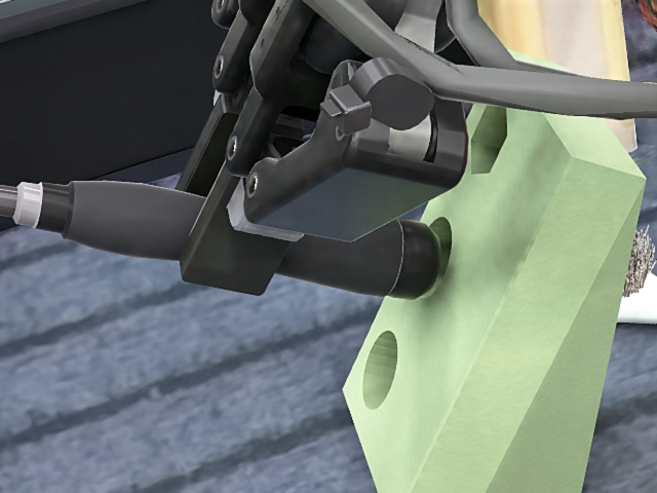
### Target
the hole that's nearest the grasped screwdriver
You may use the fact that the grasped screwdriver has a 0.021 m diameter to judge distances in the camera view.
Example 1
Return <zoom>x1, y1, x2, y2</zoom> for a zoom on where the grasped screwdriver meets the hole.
<zoom>270, 90, 560, 380</zoom>
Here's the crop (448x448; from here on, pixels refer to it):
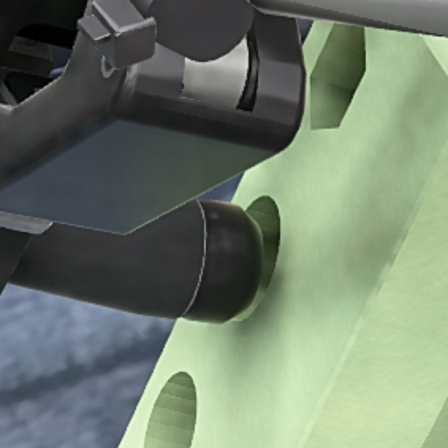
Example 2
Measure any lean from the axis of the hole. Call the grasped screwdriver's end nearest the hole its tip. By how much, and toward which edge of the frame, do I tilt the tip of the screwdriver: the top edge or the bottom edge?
6° toward the bottom edge
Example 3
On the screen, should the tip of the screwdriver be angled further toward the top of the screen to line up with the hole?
No
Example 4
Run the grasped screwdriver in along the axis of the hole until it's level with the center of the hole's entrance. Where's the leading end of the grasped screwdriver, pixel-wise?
[262, 270]
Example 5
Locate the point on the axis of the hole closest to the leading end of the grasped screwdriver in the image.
[242, 256]
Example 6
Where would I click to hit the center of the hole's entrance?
[250, 258]
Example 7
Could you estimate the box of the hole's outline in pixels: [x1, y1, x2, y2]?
[221, 195, 280, 321]
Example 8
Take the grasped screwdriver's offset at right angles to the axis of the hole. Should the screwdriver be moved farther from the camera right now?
Yes
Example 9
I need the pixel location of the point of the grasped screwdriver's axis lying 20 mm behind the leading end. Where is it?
[144, 252]
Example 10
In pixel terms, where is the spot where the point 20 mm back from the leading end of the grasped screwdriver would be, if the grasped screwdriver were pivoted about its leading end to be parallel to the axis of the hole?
[147, 239]
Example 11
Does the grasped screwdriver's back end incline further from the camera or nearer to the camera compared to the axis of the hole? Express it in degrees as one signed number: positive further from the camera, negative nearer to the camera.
1
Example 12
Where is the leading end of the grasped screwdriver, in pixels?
[253, 268]
